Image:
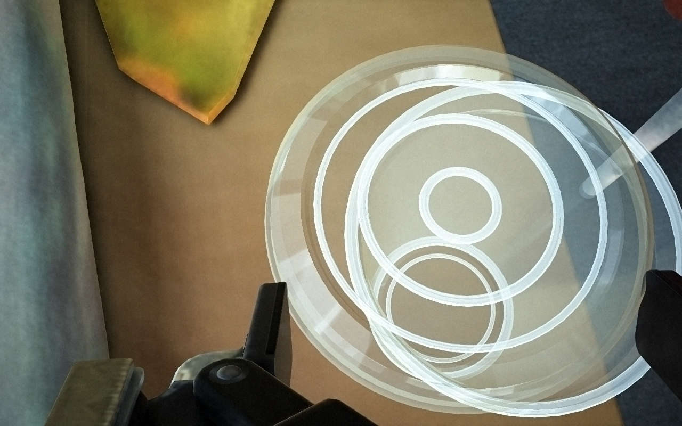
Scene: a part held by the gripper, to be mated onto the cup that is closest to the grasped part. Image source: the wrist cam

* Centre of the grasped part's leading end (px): (454, 216)
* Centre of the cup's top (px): (519, 235)
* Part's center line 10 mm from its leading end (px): (462, 201)
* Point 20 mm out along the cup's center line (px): (544, 212)
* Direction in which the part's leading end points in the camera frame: [-0.02, 0.36, 0.93]
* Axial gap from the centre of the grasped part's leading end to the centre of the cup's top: 0.73 cm
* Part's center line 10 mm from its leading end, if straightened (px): (462, 204)

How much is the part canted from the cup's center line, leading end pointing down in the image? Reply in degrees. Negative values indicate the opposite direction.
3.9

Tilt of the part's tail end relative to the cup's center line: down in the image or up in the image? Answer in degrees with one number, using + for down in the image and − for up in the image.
-3.9

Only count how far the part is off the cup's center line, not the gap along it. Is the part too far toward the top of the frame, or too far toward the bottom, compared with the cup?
Too far toward the top

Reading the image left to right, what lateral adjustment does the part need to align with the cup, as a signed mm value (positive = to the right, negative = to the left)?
+18.7 mm

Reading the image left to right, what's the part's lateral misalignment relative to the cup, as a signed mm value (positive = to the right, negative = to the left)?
-18.7 mm

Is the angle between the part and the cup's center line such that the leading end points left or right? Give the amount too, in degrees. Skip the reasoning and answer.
Right, 0.6 degrees
